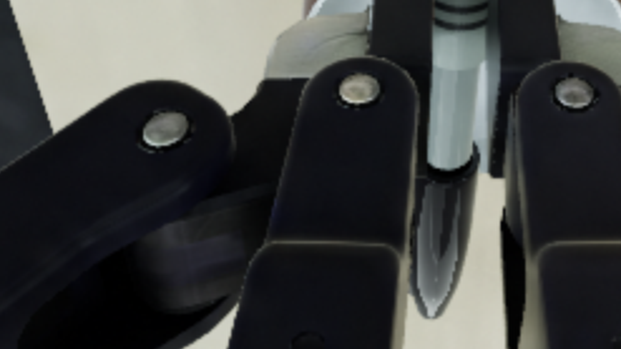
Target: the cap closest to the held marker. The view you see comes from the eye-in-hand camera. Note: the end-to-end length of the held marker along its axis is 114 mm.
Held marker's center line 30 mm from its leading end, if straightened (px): (459, 27)
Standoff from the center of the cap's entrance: 3.8 mm
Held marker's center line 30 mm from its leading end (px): (456, 28)
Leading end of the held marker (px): (447, 149)
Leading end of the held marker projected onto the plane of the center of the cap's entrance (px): (446, 163)

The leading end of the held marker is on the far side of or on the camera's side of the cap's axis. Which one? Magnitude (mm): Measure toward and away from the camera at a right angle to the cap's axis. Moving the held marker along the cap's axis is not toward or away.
Camera's side, 1.9 mm

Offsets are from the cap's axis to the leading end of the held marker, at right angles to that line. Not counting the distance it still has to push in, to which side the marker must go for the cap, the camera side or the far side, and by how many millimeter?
To the far side, 1.9 mm.
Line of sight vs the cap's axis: 40 degrees
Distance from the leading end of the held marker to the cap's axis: 1.9 mm
